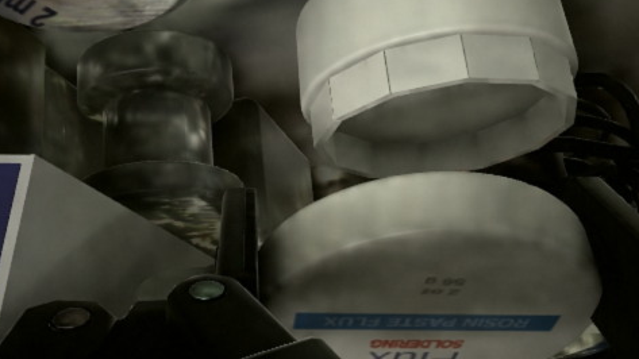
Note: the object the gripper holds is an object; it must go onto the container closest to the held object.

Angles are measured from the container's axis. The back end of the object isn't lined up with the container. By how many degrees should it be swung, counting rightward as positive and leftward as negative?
-1.6°
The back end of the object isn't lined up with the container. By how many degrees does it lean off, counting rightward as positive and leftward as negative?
+1.6°
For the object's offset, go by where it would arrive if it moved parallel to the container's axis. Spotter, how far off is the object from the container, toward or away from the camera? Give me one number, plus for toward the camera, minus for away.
+12.7 mm
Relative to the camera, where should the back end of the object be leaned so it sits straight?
Away from the camera
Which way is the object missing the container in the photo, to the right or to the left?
It's missing it to the left.
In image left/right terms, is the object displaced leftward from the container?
Yes
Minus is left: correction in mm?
10.2 mm
